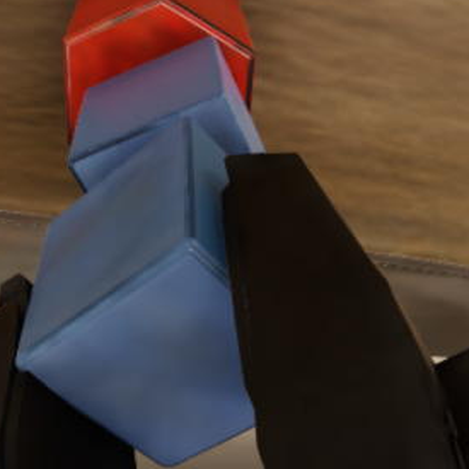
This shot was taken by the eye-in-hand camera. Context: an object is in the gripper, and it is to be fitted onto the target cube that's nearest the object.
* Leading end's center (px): [177, 235]
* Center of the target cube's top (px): [180, 201]
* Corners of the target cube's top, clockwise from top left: [61, 161], [225, 93], [290, 240], [142, 292]
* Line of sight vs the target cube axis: 33°
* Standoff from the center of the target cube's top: 9.4 mm
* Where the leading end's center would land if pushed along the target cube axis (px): [177, 202]
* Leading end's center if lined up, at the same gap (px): [181, 234]
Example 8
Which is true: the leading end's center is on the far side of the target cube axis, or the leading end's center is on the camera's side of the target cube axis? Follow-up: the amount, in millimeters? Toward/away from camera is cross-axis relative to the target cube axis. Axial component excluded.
0.1 mm to the far side
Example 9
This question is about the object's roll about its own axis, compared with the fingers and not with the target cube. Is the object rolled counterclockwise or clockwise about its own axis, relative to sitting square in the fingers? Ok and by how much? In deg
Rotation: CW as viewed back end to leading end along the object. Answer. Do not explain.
7° counterclockwise
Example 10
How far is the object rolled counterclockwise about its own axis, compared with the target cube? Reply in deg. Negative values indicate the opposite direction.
17
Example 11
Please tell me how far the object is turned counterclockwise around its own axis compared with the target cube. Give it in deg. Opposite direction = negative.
17
